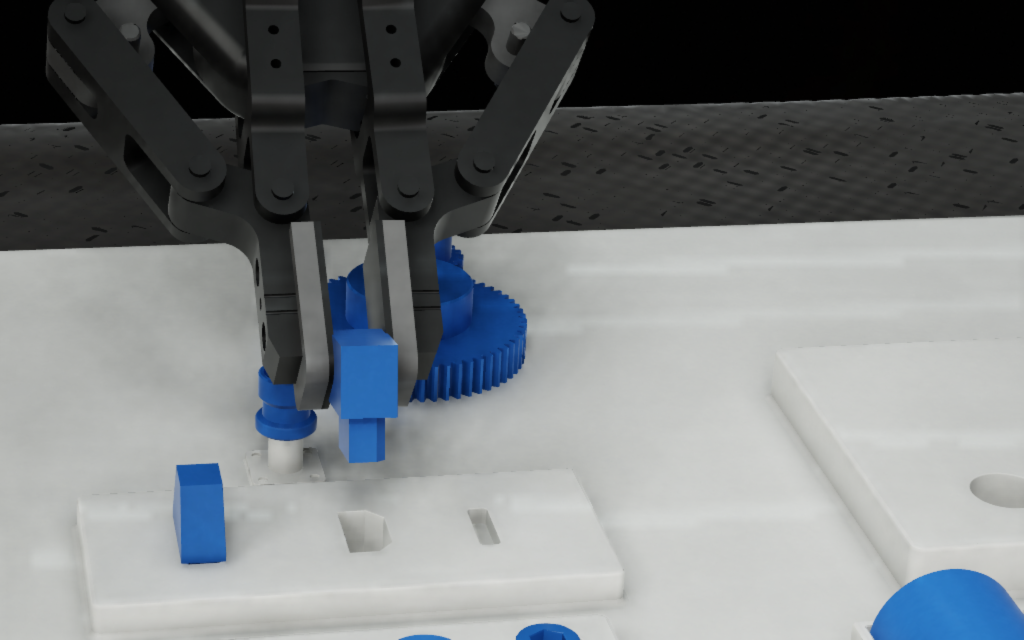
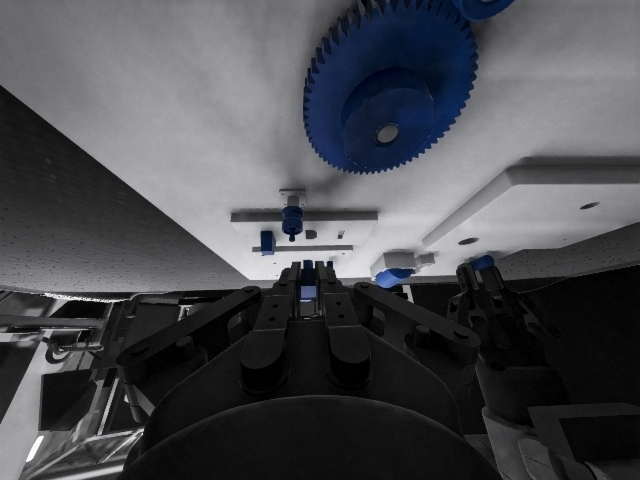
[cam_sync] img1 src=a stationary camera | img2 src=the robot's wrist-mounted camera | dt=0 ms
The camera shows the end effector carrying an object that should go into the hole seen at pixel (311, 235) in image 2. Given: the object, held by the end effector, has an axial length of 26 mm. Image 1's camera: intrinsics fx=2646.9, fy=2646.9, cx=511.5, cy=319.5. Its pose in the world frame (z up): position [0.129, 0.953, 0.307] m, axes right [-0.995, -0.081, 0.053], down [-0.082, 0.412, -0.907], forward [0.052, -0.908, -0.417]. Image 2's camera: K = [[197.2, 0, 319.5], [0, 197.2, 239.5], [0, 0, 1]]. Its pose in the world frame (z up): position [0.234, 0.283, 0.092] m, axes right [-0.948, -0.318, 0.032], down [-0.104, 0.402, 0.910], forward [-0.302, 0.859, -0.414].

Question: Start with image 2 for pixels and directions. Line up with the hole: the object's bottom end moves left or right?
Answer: right
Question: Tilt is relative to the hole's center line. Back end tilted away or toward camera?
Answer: toward
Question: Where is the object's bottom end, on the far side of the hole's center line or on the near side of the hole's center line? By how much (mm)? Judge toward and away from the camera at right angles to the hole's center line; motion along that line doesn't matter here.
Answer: far side, 10 mm
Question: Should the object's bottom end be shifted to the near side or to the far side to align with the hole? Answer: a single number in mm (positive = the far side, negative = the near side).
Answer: -10
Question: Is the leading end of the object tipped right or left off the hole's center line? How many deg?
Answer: left, 1 deg
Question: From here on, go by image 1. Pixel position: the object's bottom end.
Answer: (362, 454)
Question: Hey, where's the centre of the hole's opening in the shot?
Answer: (365, 530)
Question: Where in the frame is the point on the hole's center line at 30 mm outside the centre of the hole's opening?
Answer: (369, 411)
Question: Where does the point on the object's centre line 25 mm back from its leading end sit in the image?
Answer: (362, 341)
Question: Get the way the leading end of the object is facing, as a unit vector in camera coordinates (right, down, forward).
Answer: [-0.01, 0.99, 0.16]
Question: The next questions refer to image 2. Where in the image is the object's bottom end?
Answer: (308, 264)
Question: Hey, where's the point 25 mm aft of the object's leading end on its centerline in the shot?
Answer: (308, 291)
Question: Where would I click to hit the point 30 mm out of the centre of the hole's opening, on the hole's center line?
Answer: (311, 267)
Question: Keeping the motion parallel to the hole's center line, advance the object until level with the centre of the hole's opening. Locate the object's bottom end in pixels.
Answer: (307, 239)
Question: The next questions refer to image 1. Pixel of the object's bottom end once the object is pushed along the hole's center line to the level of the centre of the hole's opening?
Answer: (358, 553)
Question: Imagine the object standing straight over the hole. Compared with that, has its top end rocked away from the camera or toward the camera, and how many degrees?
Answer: Away from the camera, 15 degrees.
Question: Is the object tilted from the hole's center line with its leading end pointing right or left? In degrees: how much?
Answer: right, 2 deg
